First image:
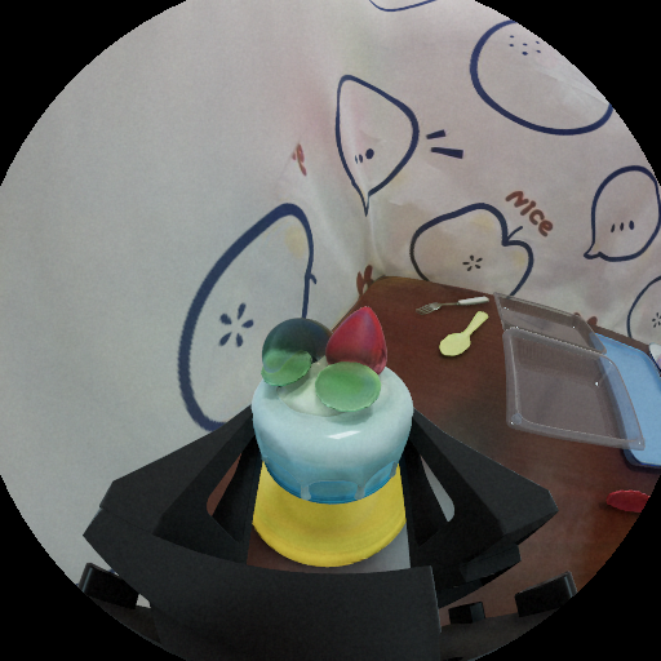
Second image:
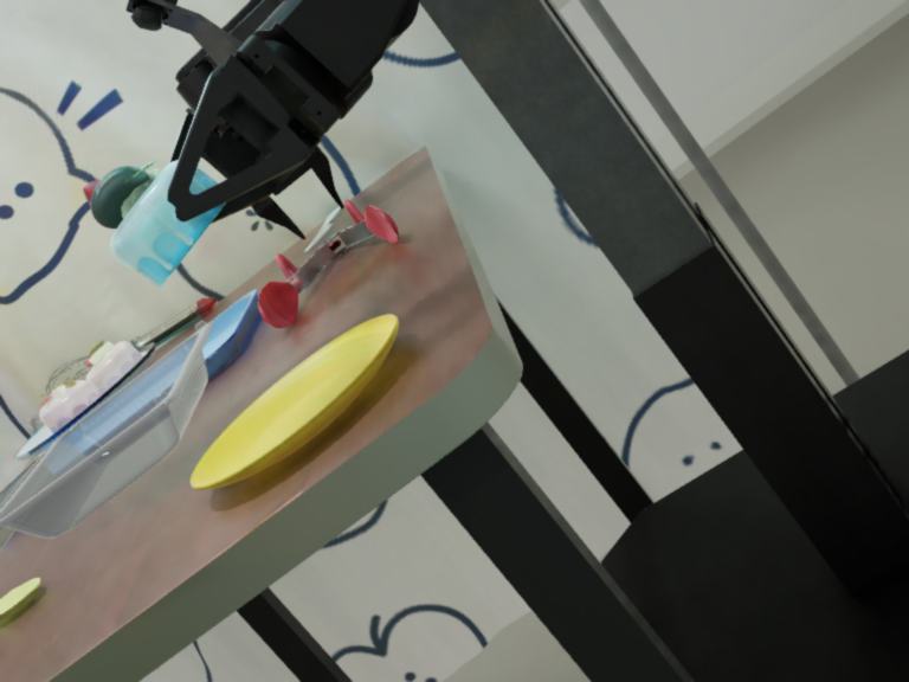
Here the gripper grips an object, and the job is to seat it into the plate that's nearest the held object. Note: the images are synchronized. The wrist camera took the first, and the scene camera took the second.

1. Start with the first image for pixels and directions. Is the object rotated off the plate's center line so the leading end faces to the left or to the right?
Left
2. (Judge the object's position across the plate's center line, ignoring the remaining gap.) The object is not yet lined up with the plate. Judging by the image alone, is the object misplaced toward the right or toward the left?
Toward the right
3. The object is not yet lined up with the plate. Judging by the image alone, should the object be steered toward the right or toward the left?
Toward the left
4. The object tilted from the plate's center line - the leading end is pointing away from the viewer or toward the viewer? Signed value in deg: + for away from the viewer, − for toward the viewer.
-12
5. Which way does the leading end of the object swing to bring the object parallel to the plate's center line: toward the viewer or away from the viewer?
Away
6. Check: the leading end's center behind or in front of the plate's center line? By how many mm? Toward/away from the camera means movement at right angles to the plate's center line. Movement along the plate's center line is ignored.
In front, 19 mm
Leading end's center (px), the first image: (331, 445)
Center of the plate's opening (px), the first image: (327, 483)
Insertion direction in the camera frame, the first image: [0.07, 0.82, 0.57]
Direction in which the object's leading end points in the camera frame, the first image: [-0.01, 0.92, 0.38]
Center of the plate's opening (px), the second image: (293, 397)
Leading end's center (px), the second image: (195, 241)
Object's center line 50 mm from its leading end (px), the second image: (121, 185)
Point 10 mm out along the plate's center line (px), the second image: (282, 384)
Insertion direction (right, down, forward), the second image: [0.60, 0.76, 0.24]
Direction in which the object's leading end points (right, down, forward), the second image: [0.77, 0.60, 0.24]
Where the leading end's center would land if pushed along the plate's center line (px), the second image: (309, 378)
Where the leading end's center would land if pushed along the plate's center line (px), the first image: (339, 501)
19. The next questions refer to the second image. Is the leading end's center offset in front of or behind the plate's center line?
Behind
